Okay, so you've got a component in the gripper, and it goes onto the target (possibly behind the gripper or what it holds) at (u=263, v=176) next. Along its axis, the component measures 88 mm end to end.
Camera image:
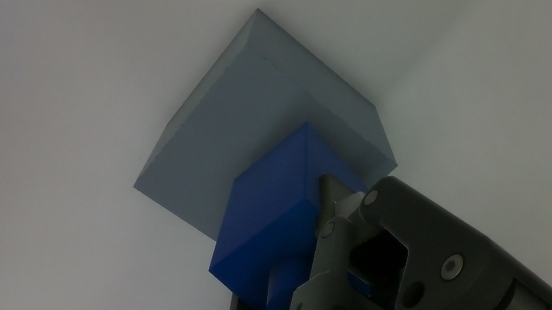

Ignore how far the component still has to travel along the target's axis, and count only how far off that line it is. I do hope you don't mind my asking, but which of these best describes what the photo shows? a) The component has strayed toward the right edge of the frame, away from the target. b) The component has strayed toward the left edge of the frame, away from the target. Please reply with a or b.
a
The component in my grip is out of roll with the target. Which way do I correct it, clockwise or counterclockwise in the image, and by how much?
Counterclockwise, by 9°.
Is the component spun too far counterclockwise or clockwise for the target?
Clockwise
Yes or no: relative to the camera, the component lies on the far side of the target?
No
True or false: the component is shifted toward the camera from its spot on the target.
True
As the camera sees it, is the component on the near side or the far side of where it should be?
the near side
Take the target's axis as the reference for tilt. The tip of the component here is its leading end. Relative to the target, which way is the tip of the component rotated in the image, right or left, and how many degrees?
Right, 2 degrees
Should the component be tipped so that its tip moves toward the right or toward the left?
Its tip should move toward the left.
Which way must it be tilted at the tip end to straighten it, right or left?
left
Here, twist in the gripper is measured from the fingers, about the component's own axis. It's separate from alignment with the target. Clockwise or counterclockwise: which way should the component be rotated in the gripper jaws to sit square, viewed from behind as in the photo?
Counterclockwise
